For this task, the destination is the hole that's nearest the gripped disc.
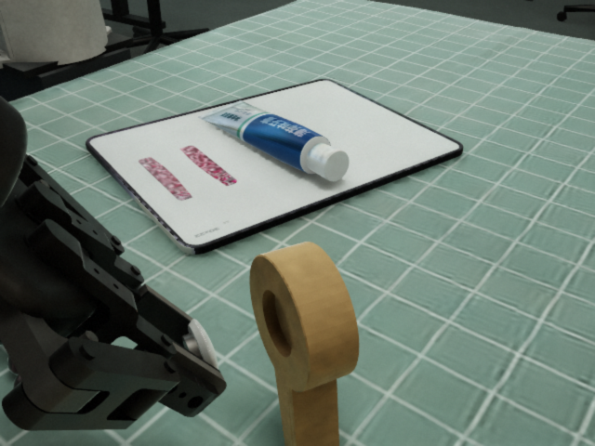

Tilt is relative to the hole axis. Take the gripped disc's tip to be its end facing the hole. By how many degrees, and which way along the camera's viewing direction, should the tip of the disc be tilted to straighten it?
4.5° away from the camera

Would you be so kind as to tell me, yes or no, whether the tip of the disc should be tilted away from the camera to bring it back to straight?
Yes

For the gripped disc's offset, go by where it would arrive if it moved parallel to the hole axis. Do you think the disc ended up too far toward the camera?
No

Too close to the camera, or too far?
Too far.

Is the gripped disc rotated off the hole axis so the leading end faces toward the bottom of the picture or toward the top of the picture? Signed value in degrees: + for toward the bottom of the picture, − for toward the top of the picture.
-4.2

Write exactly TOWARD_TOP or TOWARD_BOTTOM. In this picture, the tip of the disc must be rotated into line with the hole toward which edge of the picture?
TOWARD_BOTTOM
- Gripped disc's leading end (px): [212, 347]
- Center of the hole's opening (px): [276, 323]
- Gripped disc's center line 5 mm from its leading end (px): [202, 351]
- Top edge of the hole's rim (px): [265, 290]
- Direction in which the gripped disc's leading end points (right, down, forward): [0.89, -0.32, 0.31]
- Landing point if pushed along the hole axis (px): [274, 326]
